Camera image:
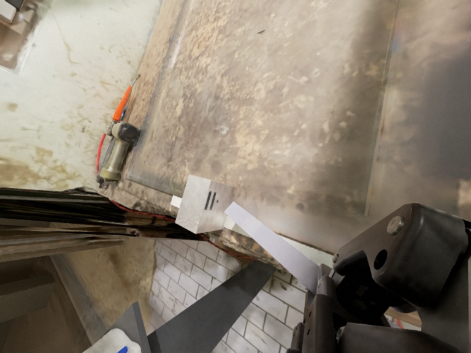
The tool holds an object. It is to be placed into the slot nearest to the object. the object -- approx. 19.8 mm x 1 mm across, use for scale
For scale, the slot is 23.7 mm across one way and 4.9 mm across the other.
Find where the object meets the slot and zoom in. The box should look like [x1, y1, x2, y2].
[200, 170, 300, 270]
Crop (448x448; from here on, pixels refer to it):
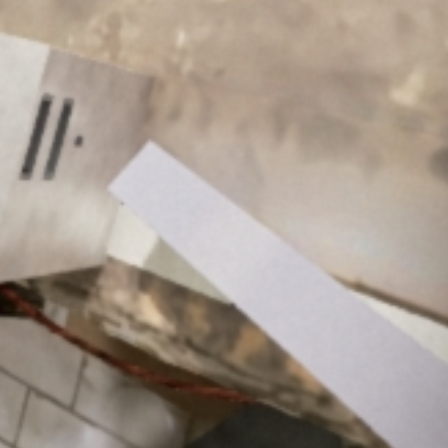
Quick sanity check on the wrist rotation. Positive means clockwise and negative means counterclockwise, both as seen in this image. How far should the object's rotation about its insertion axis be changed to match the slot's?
-24.7°
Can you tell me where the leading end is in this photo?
(129, 164)
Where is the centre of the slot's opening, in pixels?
(58, 139)
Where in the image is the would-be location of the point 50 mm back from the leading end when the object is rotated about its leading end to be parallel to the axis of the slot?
(279, 216)
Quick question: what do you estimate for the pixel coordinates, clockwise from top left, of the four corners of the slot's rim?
(63, 103), (72, 105), (53, 174), (44, 173)
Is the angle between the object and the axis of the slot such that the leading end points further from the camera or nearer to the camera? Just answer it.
Further
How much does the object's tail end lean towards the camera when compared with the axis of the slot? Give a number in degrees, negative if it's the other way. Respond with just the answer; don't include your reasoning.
+12.8
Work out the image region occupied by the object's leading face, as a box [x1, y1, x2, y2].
[106, 140, 151, 189]
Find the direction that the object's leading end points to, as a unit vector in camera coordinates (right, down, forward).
[-0.61, -0.34, 0.72]
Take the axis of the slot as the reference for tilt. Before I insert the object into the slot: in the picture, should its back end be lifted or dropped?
Lifted
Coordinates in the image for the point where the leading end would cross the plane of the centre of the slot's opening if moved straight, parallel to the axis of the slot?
(58, 140)
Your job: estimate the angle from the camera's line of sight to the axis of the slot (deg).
53.1°
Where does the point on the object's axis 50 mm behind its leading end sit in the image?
(241, 258)
